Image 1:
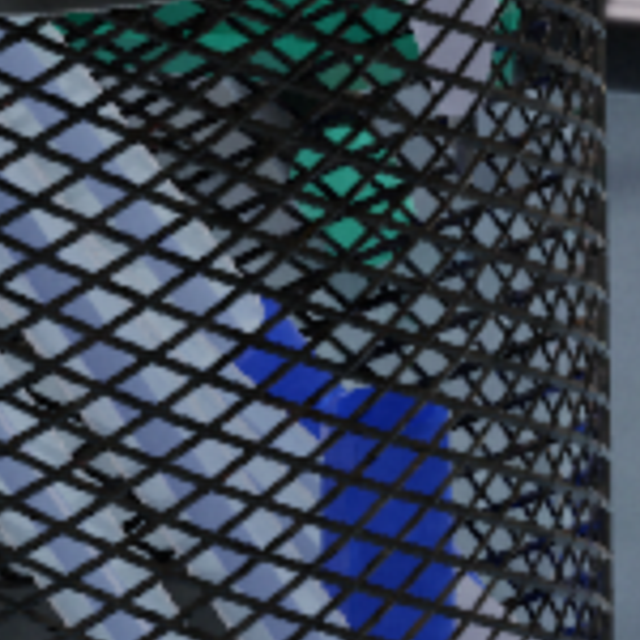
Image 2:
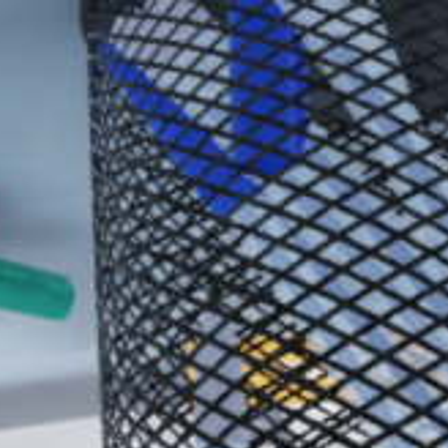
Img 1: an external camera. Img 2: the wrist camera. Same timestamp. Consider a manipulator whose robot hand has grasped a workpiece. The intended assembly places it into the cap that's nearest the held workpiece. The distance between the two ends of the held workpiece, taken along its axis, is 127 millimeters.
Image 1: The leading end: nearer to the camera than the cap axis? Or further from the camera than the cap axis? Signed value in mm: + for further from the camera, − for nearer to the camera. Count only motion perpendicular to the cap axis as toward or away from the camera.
3.9
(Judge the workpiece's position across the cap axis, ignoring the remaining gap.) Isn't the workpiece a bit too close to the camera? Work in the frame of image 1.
No
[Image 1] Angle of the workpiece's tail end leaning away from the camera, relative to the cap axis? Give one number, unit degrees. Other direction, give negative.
2.0
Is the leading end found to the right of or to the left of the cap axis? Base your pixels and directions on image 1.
Right
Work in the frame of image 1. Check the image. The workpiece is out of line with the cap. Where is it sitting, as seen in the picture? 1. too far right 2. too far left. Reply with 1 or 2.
1
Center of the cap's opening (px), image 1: (384, 409)
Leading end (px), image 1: (466, 183)
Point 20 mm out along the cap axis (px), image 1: (376, 163)
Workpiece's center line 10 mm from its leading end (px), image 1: (457, 57)
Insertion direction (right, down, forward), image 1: [0.05, 0.88, 0.47]
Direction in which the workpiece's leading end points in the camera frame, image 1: [0.09, 0.90, 0.43]
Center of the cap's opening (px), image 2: (265, 167)
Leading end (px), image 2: (214, 271)
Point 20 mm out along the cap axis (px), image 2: (270, 296)
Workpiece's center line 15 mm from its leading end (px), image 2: (218, 375)
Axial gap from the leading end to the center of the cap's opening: 16.3 mm
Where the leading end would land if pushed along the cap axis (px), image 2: (211, 166)
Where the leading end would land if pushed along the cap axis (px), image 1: (472, 383)
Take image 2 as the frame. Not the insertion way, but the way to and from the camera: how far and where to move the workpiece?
0.8 mm farther from the camera
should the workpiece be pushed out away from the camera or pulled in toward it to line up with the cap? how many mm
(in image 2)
pushed out away from the camera, 0.8 mm
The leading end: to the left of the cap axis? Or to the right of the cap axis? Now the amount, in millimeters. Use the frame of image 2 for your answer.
Left, 7.6 mm
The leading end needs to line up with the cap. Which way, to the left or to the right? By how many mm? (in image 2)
Right, 7.6 mm
